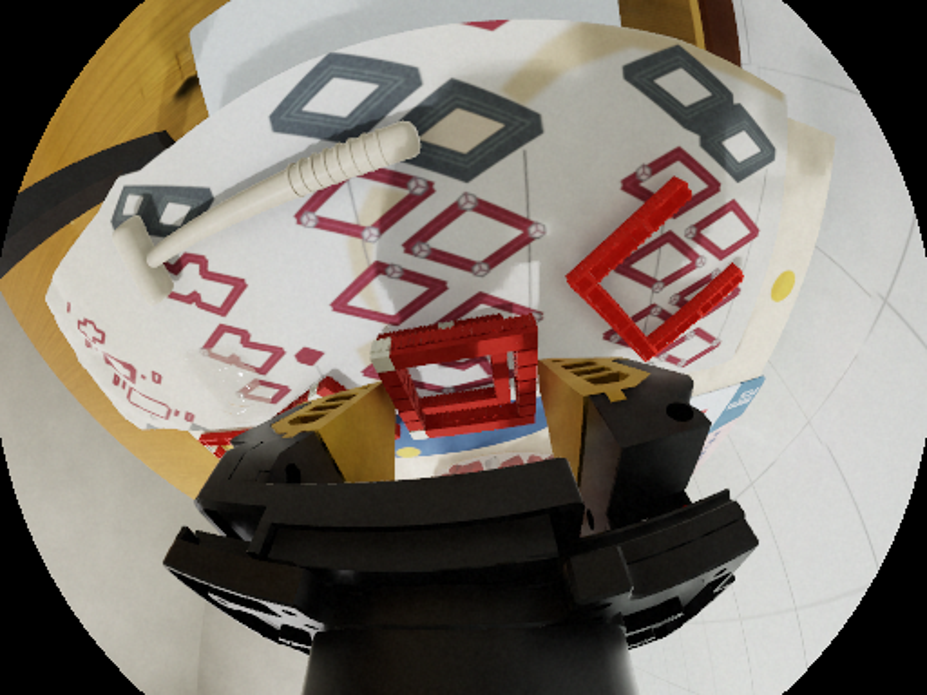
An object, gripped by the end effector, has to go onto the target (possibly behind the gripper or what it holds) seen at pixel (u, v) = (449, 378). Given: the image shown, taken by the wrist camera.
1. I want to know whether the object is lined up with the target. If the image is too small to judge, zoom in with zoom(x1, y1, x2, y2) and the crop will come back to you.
zoom(260, 130, 590, 460)
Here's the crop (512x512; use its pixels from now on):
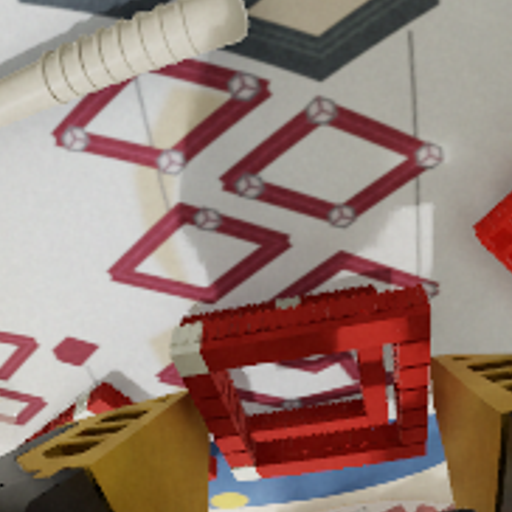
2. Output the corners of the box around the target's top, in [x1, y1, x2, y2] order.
[175, 301, 390, 448]
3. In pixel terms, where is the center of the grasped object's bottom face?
(314, 389)
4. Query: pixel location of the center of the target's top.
(293, 385)
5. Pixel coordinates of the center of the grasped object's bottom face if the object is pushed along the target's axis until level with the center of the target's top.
(311, 341)
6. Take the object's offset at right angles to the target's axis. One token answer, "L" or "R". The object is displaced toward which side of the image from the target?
R
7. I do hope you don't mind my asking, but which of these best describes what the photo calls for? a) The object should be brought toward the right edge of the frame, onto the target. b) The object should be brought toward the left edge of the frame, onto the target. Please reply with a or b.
b
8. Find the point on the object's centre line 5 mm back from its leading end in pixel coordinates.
(315, 404)
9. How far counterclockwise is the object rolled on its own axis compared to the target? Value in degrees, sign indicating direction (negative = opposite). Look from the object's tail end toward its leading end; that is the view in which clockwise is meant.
-1
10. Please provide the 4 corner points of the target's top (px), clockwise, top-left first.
(175, 335), (377, 301), (390, 425), (230, 448)
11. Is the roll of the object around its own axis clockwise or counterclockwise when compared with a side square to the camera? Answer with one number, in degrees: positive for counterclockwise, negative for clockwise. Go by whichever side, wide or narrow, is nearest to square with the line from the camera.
6
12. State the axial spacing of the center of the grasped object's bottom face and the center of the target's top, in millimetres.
18.1 mm
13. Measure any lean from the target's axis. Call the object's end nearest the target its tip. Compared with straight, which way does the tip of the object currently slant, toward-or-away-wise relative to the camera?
Toward the camera
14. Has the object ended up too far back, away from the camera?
No
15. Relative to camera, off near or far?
Near
